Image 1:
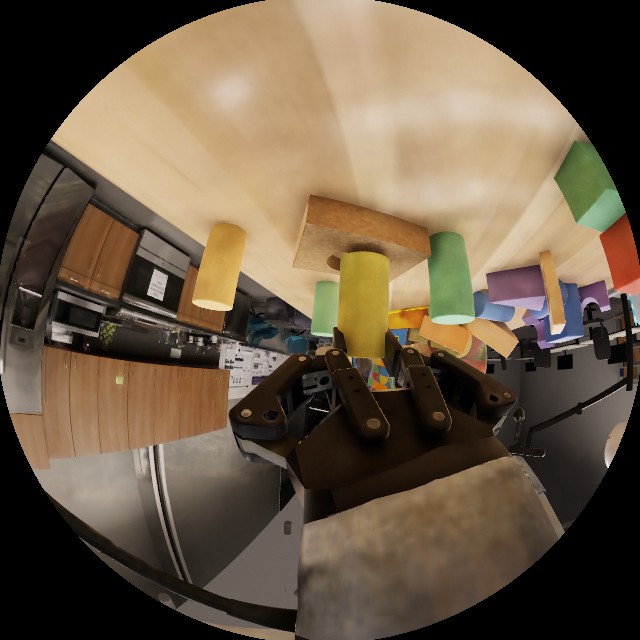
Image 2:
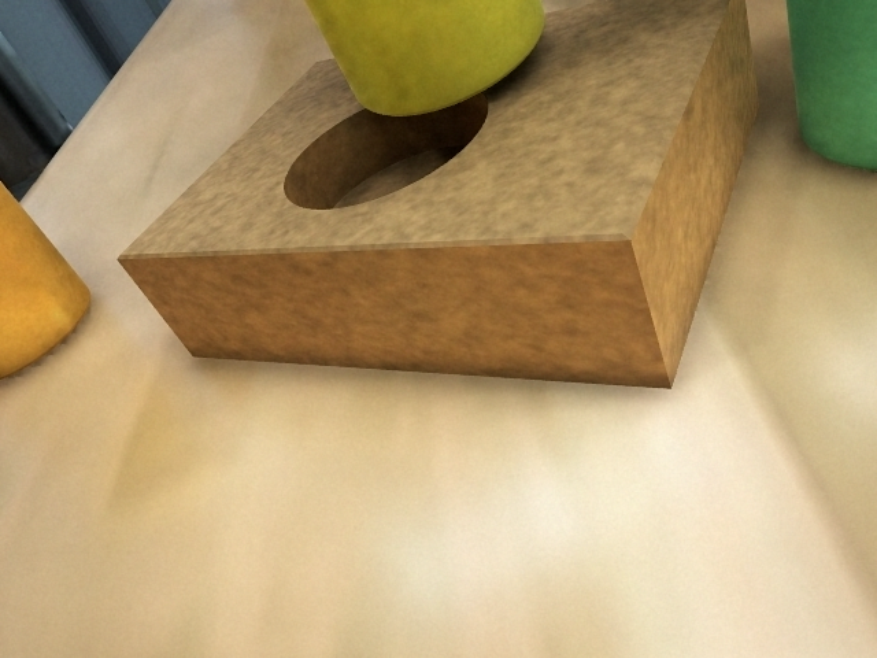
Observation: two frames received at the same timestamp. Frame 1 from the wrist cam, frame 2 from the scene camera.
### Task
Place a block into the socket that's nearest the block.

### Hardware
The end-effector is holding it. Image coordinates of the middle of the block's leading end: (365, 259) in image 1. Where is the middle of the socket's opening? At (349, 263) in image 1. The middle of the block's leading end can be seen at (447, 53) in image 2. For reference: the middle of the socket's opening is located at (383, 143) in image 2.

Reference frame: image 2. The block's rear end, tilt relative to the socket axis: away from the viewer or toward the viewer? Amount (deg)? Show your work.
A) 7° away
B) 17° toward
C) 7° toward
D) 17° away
If it were straight, the block would be seen about 71° from end-on
It's seen about 64° from end-on
Its rear end leans 71 - 64 = 7° toward the viewer, so its leading end points away from the viewer
=> C
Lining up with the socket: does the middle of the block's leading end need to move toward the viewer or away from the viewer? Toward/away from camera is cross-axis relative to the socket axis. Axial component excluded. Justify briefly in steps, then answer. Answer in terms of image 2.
Image 2: leading end at (447, 53), socket at (383, 143)
Image 1: leading end at (365, 259), socket at (349, 263)
Let g be the gap along the axis, d the offset away from image 2's camera, and s the offset to the right in image 2
s ≈ 17.1 mm
In image 2 it looks 9.6 mm out along the axis: 0.92 g + 0.38 d - 0.02 s = 9.6
In image 1 it looks -3.7 mm out along the axis: 0.9 g - 0.42 d - 0.13 s = -3.7
Solving: g = 5.0 mm, d = 14.1 mm
=> toward
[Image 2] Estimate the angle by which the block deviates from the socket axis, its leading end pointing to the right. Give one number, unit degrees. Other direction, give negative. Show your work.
Leading end at (447, 53)
10 mm back along its center line: (427, 5)
If it were straight, that would be at (428, 2)
The difference has a component of 2.1 px to the left
At about 5.63 px/mm, that's 2.1 / 5.63 = 0.4 mm
Its rear end leans asin(0.4 / 10) = 2° that way, so its leading end points to the right
=> +2
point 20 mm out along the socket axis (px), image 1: (348, 284)
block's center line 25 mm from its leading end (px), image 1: (364, 290)
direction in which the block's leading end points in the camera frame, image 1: [0.07, -1.00, 0.06]
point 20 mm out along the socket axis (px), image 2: (333, 37)
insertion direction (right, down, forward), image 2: [0.36, 0.72, 0.59]
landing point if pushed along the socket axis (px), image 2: (456, 77)
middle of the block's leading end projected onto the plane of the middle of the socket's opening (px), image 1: (365, 254)
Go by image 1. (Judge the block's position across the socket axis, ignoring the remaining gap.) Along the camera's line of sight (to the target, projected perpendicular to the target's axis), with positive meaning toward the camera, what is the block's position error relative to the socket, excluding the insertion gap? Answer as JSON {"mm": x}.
{"mm": 18.2}
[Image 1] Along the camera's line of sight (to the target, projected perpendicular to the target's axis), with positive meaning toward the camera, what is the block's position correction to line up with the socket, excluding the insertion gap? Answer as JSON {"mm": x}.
{"mm": -18.2}
